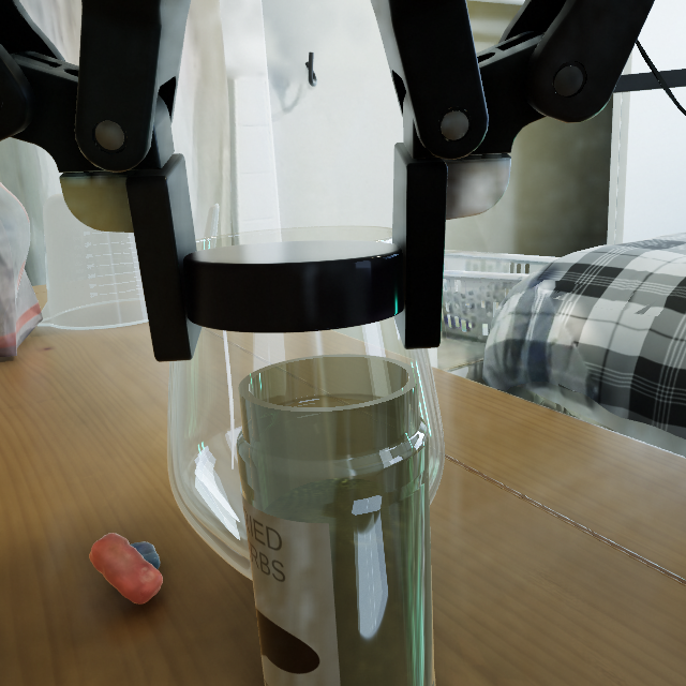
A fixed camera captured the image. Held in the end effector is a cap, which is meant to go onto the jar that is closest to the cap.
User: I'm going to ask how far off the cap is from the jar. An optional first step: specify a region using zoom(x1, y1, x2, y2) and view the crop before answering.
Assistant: zoom(80, 180, 500, 600)
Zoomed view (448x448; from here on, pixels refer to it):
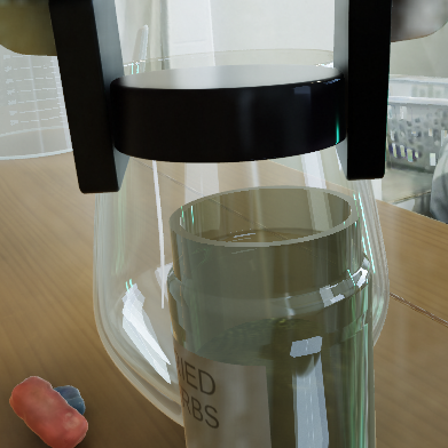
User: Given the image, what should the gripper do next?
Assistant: Move the cap 5 mm to the right and 2 mm away from the viewer. Then push it straight on.
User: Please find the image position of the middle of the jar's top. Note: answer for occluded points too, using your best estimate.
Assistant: (265, 212)
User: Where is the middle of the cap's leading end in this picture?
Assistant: (231, 137)
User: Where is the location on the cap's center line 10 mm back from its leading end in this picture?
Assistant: (229, 85)
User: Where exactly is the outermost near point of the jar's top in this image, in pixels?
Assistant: (270, 246)
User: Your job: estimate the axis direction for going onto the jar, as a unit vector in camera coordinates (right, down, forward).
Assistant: [0.06, 0.96, 0.26]
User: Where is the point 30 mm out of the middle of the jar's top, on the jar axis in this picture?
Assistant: (255, 61)
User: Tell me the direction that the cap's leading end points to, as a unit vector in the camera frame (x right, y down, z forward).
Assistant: [0.03, 0.97, 0.24]
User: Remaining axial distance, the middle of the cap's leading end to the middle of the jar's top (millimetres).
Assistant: 16 mm
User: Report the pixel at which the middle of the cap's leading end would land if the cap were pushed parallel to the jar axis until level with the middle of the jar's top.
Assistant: (238, 217)
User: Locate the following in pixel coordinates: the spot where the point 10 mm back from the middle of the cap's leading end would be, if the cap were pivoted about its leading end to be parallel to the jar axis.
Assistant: (227, 85)
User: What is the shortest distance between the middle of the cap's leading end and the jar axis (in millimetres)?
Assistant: 6
